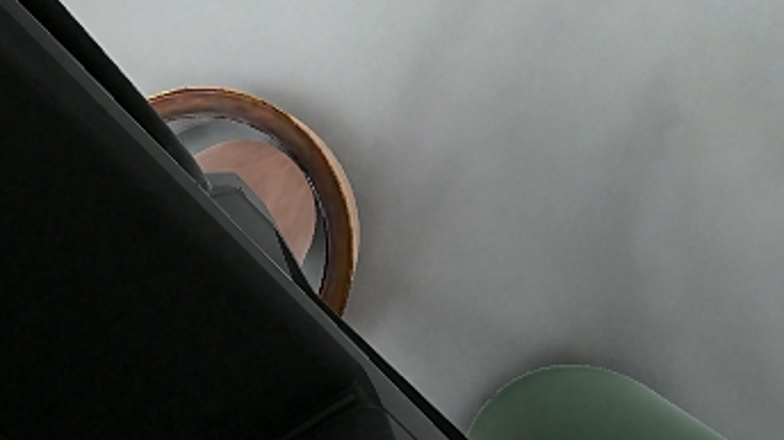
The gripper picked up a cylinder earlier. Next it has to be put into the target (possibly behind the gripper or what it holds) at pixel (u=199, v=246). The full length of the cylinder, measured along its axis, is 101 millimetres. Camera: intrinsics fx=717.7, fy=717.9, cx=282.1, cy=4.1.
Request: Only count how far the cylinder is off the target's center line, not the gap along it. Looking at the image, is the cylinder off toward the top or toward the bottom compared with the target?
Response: It's off toward the top of the image.
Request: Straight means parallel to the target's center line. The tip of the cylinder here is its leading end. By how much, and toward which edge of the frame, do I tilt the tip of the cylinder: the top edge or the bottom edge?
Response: 7° toward the bottom edge
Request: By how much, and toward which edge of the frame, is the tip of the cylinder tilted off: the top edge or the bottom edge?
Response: 7° toward the top edge
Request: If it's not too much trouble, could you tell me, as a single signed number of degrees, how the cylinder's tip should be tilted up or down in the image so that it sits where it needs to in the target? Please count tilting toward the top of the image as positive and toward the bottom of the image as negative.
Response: -7°
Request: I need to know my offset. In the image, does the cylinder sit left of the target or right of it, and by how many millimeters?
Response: Right of it, 14.1 mm
